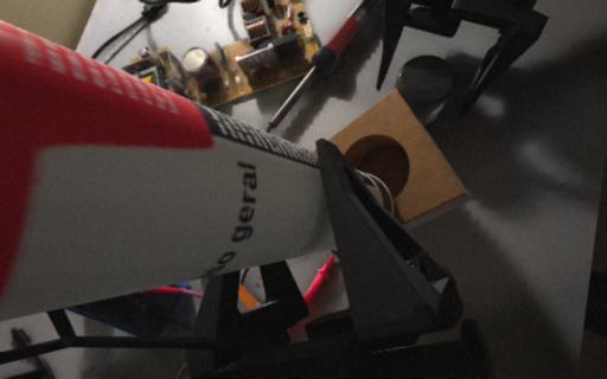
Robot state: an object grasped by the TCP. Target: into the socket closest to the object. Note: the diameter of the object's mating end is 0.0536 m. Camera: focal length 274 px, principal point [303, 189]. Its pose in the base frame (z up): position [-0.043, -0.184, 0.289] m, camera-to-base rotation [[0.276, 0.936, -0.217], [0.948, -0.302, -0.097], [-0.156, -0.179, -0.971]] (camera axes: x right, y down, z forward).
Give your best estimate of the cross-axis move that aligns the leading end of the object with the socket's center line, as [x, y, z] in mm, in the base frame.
[-24.2, 17.1, 6.1]
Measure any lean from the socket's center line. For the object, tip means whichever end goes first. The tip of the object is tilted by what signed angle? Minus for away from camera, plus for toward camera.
-3.7°
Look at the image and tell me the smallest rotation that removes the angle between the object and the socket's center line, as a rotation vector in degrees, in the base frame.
[3, -2, -1]
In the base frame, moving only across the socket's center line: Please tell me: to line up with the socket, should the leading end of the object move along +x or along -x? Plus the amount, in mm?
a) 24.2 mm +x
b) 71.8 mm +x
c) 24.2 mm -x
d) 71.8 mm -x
c
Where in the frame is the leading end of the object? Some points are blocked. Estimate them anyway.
[358, 208]
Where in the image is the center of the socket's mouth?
[371, 170]
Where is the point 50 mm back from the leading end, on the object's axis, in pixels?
[327, 205]
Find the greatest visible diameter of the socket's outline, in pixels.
75 px
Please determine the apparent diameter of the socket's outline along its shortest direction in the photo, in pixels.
68 px
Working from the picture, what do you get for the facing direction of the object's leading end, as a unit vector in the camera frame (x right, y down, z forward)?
[0.53, 0.09, 0.84]
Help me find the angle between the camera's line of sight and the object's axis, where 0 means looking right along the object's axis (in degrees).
21.0°
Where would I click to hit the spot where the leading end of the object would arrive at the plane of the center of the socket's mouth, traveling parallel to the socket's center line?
[359, 208]
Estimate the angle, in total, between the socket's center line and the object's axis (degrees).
3.7°
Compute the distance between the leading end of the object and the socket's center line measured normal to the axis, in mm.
30.3 mm
